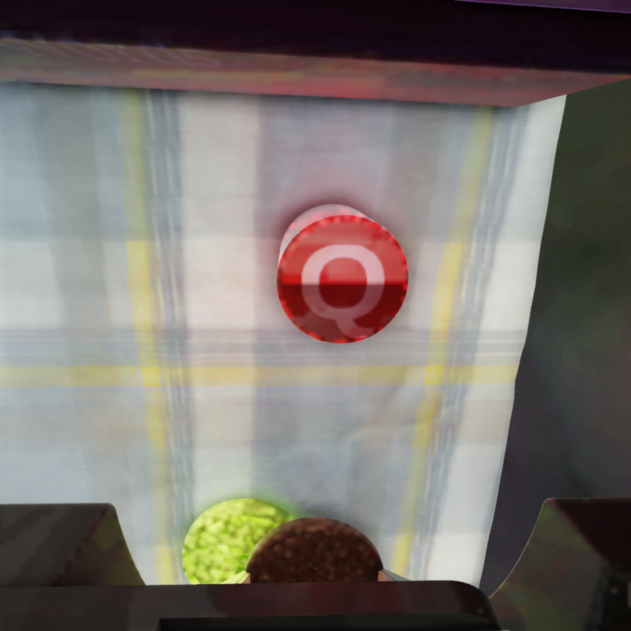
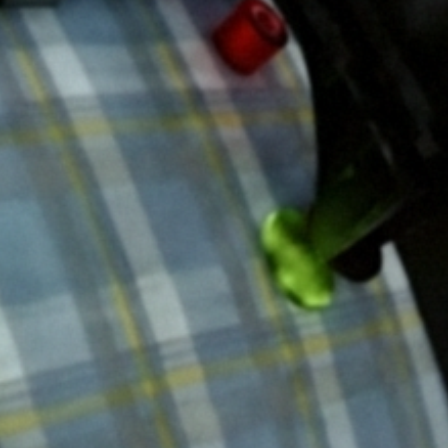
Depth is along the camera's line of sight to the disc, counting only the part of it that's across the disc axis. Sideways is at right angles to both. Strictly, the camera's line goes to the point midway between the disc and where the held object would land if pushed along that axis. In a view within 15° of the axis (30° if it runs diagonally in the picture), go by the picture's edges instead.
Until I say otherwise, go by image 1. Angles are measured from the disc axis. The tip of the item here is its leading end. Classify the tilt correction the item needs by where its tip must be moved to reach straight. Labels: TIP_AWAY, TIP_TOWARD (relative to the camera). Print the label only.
TIP_TOWARD

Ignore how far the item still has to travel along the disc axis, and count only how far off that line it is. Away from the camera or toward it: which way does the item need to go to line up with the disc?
away

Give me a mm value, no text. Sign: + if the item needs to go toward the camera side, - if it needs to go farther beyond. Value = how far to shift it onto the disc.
-2.2

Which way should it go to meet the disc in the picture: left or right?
Left

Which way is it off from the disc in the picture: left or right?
Right
